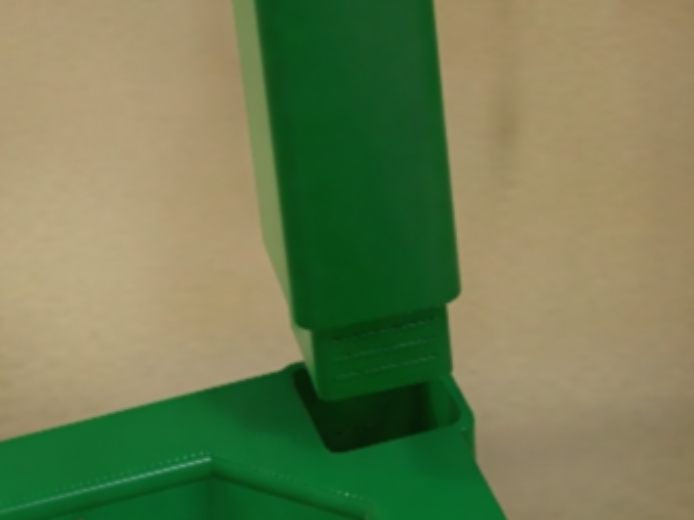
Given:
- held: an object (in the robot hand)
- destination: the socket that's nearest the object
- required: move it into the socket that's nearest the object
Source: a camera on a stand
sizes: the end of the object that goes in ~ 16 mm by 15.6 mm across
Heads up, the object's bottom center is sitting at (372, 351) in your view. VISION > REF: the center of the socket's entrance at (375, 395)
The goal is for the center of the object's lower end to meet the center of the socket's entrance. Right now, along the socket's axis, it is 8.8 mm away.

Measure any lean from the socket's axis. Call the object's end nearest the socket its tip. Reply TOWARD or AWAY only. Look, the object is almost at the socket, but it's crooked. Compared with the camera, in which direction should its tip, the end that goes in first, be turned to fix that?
AWAY
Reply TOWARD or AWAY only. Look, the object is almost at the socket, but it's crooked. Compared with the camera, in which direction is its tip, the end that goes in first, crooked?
TOWARD
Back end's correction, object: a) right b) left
a
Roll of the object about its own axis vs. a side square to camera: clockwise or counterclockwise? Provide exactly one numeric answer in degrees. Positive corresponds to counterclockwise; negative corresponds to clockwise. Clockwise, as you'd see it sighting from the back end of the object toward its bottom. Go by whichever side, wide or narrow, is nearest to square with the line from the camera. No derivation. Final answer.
10
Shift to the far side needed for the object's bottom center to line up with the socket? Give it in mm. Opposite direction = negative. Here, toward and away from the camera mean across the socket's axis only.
2.9
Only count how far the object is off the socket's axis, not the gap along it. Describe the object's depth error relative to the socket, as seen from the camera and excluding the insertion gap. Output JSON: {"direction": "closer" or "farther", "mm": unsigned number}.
{"direction": "closer", "mm": 2.9}
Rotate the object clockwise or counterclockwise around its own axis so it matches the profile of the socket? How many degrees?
5° counterclockwise
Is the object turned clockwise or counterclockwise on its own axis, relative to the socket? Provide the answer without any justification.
clockwise
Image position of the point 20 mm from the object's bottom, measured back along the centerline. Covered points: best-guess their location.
(356, 205)
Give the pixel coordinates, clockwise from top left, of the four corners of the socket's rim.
(287, 371), (419, 337), (465, 420), (329, 455)
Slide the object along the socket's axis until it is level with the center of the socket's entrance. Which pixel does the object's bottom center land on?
(377, 411)
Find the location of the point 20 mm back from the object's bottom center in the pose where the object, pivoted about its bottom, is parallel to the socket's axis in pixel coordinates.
(362, 211)
